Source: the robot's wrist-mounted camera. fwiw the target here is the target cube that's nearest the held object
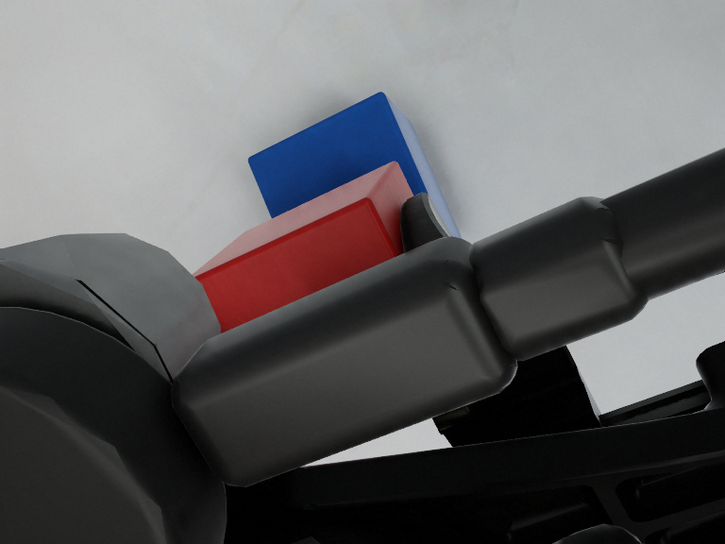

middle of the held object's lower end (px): [355, 271]
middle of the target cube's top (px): [342, 194]
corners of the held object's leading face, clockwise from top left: [242, 232], [396, 158], [470, 311], [317, 372]
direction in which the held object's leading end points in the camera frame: [0.16, -0.30, 0.94]
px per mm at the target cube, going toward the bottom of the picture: 3.2
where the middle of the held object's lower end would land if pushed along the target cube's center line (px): [374, 270]
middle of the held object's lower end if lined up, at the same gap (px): [319, 186]
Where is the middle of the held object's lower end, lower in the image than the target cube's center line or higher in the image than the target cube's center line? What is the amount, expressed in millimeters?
23.5 mm lower
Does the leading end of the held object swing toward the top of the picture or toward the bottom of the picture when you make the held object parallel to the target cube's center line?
down
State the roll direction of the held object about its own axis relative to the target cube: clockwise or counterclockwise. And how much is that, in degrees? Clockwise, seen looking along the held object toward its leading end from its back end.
0°
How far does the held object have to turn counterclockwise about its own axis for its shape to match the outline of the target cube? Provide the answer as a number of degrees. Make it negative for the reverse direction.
0
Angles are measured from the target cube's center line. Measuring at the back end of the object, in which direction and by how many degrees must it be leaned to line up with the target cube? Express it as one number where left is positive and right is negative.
+3°
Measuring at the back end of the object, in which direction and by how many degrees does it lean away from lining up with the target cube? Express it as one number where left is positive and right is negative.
-3°
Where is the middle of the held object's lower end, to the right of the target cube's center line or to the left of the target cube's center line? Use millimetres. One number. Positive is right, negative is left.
10.3
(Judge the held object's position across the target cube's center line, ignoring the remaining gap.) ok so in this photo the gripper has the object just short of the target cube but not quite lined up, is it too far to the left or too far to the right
too far to the right
